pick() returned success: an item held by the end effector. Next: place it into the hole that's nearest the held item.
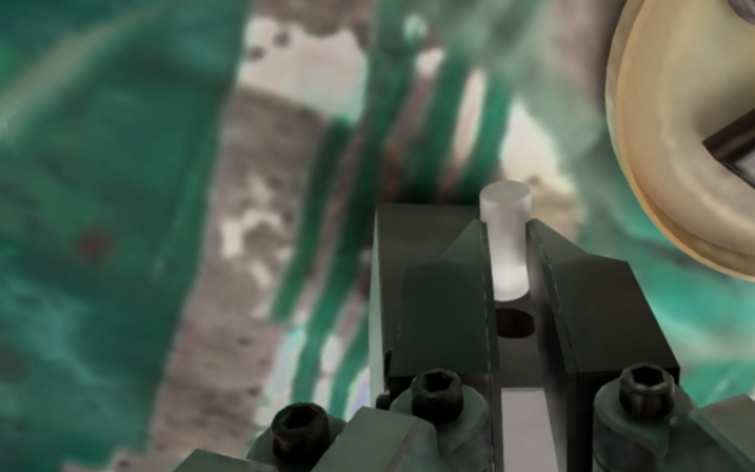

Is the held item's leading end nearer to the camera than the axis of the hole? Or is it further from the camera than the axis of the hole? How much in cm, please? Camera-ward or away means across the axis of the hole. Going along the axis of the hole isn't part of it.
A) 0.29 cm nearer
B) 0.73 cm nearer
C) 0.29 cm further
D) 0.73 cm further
A
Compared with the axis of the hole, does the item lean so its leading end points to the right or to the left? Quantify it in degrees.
11° right
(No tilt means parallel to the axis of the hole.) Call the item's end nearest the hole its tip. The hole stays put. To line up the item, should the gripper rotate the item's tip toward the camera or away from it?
Rotate the tip 3° toward the camera.
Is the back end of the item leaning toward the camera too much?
Yes
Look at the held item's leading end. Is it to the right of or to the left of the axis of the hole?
left
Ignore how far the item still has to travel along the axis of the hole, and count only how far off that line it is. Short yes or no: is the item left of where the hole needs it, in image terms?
Yes
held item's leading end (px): [506, 288]
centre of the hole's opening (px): [509, 322]
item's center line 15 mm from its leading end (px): [501, 223]
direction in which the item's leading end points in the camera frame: [0.08, 0.89, 0.44]
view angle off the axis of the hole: 53°
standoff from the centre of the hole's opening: 1.02 cm
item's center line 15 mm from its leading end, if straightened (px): [517, 223]
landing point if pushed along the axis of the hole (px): [499, 329]
